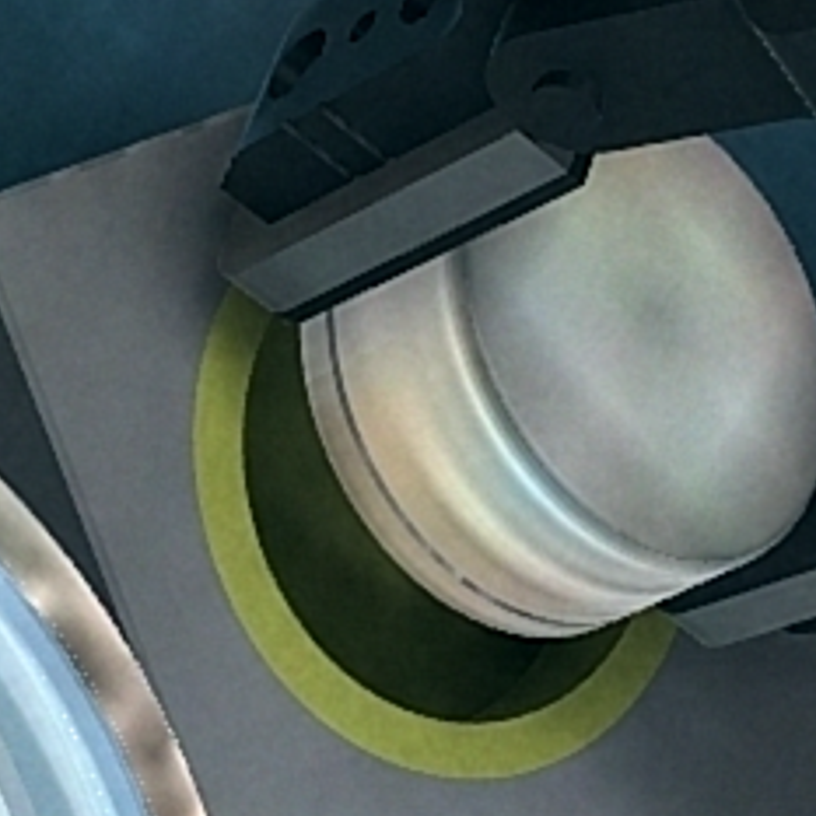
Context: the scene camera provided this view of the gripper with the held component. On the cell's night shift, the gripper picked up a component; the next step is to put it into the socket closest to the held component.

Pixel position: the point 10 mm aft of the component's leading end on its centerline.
x=580, y=355
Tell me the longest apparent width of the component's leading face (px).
504
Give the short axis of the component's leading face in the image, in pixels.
342
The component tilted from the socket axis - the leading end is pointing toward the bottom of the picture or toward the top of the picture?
Down
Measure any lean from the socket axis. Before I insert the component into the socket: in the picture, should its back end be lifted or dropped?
Dropped
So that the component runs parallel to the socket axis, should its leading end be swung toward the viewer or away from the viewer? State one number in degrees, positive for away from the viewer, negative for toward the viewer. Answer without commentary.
9
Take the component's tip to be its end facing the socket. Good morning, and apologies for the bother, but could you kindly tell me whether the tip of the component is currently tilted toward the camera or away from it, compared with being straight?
Toward
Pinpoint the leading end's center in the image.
x=497, y=396
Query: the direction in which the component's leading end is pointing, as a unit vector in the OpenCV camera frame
[-0.66, 0.30, 0.69]
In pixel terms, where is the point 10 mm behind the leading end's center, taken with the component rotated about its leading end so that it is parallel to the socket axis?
x=572, y=374
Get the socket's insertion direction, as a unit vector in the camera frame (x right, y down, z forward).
[-0.59, 0.14, 0.79]
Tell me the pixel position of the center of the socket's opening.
x=459, y=468
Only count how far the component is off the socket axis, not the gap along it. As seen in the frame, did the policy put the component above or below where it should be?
Above
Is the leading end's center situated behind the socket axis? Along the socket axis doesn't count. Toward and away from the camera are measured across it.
Yes
